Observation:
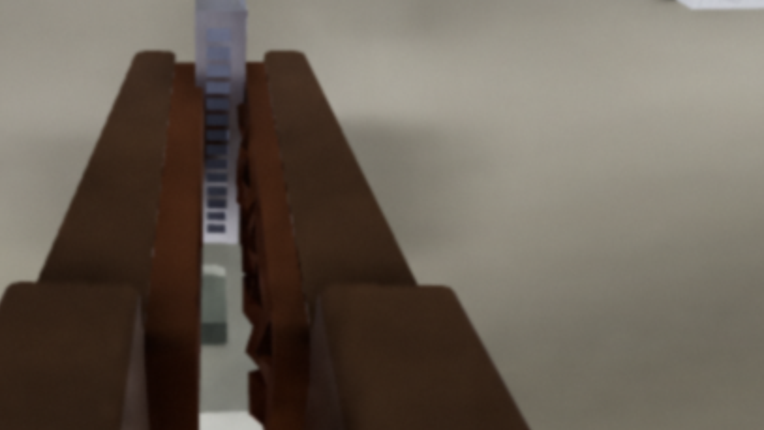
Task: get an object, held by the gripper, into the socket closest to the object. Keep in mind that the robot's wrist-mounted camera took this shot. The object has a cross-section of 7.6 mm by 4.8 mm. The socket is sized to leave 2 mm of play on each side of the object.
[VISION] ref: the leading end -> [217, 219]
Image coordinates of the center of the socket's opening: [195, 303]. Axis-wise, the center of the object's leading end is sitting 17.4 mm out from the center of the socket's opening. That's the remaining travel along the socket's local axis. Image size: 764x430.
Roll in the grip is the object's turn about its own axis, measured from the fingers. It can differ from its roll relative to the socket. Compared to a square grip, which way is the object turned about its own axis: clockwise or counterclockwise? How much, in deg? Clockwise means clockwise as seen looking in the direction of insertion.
Clockwise, 1°
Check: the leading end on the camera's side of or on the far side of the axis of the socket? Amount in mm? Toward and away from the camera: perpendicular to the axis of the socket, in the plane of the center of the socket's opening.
Far side, 1 mm
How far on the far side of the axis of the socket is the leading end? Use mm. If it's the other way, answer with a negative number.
1
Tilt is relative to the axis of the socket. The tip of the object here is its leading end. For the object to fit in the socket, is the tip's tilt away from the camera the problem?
No
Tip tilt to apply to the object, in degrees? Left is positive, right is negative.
-9°
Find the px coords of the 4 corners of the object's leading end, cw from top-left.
[199, 196], [236, 197], [238, 244], [197, 243]
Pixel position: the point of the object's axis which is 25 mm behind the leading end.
[220, 46]
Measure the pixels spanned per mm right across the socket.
7.2
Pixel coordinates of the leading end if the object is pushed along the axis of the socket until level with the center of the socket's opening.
[231, 288]
